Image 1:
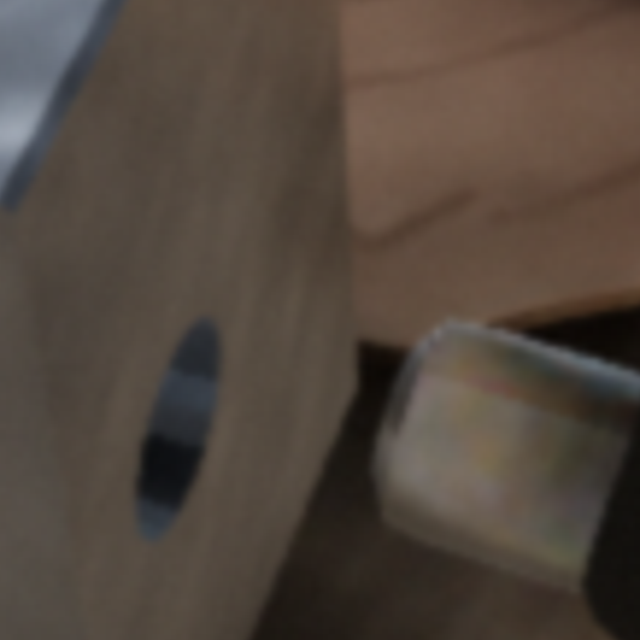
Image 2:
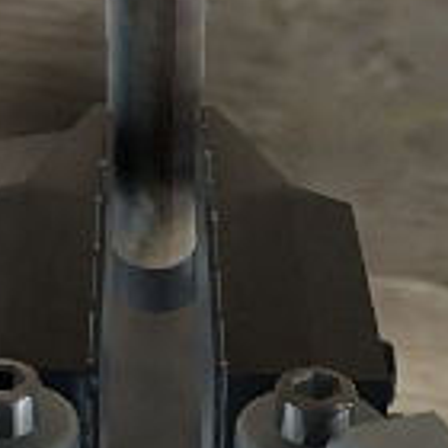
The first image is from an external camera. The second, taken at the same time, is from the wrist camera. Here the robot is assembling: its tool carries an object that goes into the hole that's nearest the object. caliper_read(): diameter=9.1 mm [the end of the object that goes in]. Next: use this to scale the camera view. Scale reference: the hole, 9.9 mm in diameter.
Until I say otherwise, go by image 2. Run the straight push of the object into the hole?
No. Swing the object's back end 5 degrees closer to the camera, pivoting on its leading end. Shift the object 4 mm farther from the camera. Then slide it straight in.
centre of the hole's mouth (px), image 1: (179, 429)
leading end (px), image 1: (395, 413)
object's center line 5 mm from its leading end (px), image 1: (511, 451)
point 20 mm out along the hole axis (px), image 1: (638, 554)
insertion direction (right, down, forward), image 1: [-0.92, -0.23, 0.33]
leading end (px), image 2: (153, 245)
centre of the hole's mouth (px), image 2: (157, 277)
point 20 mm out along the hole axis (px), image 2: (159, 148)
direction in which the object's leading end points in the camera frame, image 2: [0.05, 0.82, 0.58]
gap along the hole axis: 9 mm
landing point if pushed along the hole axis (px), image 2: (152, 303)
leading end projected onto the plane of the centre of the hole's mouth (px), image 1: (184, 358)

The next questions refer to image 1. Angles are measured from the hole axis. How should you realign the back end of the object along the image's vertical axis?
Tilt it up
